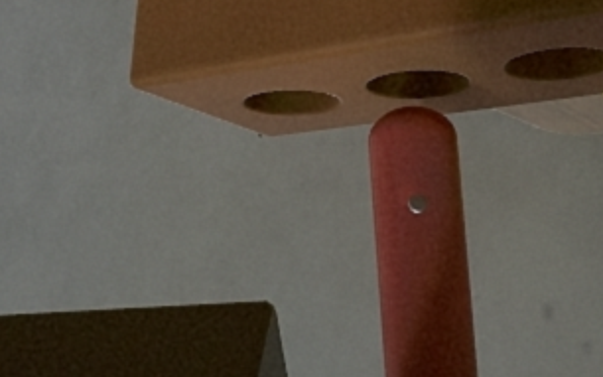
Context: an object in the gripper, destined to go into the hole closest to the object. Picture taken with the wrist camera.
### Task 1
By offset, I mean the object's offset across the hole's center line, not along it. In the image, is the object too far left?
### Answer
Yes
